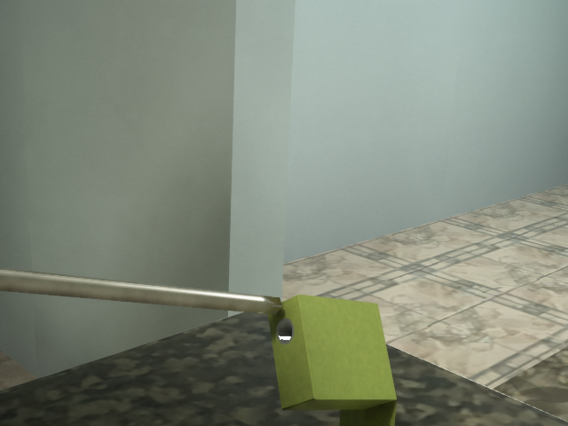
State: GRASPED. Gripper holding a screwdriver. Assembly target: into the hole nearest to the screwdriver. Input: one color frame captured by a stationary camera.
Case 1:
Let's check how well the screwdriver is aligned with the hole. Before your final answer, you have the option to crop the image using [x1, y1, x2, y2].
[210, 250, 320, 360]
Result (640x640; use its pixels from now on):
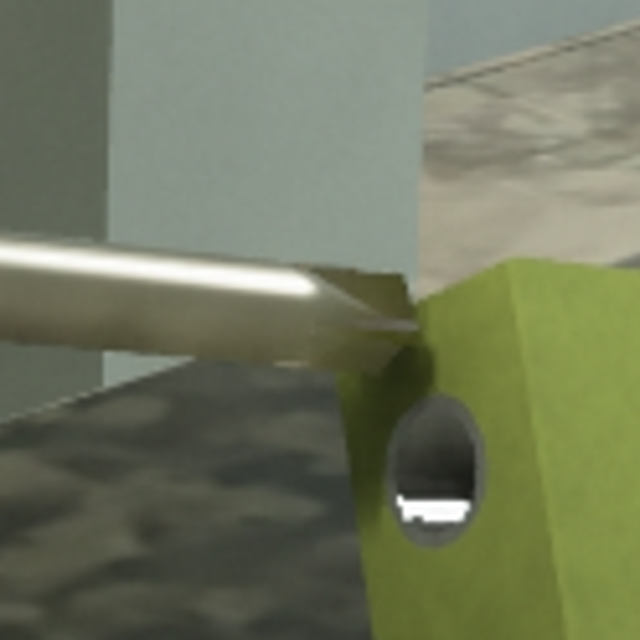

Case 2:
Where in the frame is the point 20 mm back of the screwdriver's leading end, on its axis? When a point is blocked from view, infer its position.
(122, 297)

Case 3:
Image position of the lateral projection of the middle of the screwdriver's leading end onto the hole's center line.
(424, 470)

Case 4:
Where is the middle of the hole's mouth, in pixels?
(435, 471)

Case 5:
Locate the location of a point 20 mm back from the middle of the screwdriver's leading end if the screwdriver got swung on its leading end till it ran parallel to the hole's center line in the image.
(120, 296)

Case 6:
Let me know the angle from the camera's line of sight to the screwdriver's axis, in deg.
48°

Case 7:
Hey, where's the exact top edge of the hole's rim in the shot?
(440, 409)

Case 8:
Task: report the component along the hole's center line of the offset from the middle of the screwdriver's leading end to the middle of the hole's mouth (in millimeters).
0.8 mm

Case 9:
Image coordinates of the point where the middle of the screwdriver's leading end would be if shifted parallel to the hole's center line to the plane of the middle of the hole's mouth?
(417, 326)

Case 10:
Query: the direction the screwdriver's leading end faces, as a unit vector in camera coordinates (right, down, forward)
[0.74, 0.15, 0.66]

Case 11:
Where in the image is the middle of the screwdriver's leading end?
(406, 325)

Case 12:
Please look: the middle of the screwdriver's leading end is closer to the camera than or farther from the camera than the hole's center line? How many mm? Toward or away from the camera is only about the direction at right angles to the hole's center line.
Farther, 2.5 mm

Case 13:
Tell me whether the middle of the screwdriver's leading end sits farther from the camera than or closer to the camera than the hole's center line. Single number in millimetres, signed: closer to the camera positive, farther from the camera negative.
-2.5

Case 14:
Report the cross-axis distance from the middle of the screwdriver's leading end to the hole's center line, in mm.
8.2 mm
